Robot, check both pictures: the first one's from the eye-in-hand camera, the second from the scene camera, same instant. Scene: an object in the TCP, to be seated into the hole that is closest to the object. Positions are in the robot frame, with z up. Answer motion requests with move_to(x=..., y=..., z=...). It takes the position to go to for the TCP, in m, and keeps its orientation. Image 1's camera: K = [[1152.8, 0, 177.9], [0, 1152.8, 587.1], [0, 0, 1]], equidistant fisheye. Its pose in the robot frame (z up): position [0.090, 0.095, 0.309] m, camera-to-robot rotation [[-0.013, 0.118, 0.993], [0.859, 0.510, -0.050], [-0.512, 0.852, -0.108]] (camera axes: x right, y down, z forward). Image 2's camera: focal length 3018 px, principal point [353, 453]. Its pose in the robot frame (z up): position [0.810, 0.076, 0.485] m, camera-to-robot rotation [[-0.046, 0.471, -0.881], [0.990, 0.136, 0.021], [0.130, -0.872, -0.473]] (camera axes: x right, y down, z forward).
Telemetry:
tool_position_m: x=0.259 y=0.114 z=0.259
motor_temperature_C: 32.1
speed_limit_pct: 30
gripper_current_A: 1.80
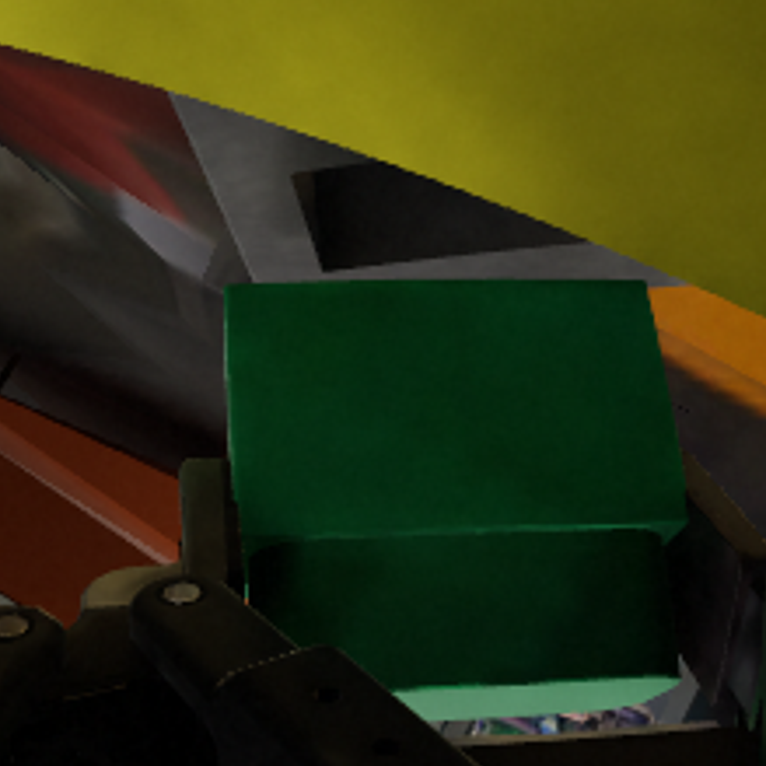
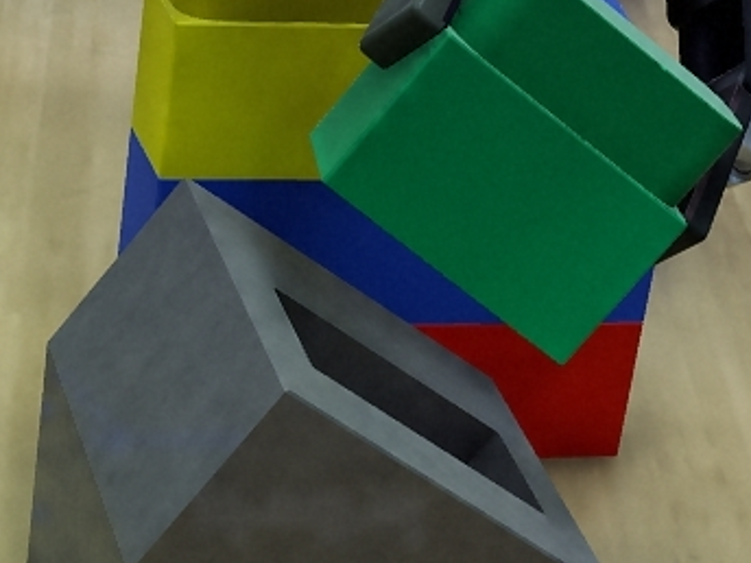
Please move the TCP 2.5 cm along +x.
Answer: move_to(x=0.284, y=0.114, z=0.259)
